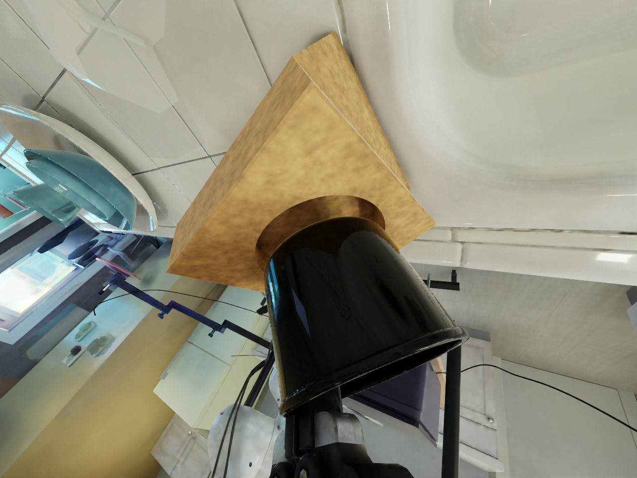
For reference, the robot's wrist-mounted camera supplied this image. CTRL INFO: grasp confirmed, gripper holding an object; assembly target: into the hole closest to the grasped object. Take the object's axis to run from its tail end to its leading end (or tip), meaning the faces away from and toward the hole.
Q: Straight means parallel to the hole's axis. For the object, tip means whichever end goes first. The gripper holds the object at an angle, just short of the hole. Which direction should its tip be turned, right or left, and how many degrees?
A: Right, 4 degrees

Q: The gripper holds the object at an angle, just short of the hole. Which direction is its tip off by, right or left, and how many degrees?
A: Left, 4 degrees
